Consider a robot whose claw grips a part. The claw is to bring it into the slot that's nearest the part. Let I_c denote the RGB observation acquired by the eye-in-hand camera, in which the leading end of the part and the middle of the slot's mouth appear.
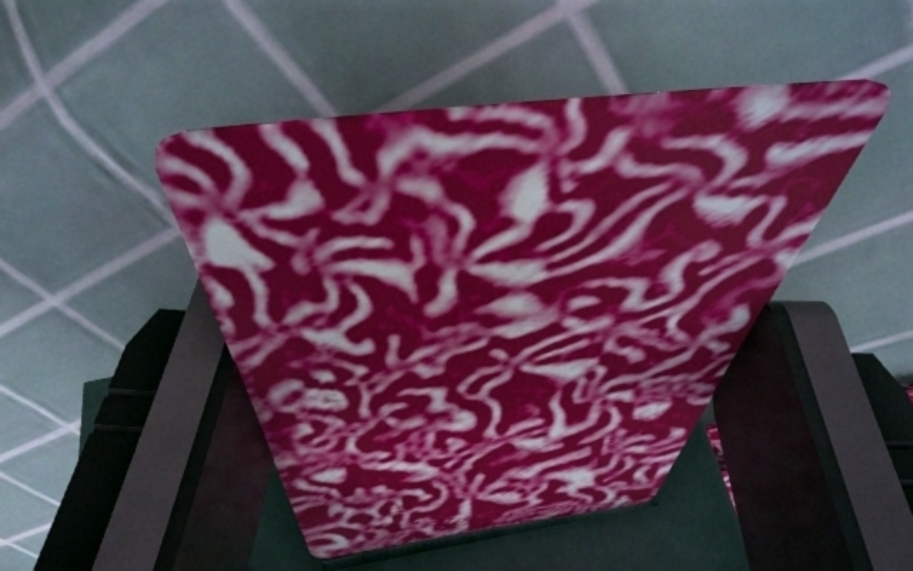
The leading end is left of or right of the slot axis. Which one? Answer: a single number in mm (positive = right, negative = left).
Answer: -0.4
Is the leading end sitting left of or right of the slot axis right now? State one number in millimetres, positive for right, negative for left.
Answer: -0.4
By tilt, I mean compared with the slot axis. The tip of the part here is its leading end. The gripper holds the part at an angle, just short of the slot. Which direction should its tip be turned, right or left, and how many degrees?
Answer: Right, 5 degrees
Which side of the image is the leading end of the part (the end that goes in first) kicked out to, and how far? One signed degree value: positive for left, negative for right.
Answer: 5°
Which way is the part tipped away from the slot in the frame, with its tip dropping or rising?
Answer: dropping
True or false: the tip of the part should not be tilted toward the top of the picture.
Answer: False
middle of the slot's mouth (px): [490, 533]
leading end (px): [486, 529]
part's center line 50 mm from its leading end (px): [507, 368]
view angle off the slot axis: 11 degrees
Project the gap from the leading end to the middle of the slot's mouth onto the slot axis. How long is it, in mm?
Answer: Unclear from nearly end-on: probably 0 to 10 mm. A look from the side would help.
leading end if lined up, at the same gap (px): [489, 528]
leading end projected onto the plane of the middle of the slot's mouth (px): [487, 533]
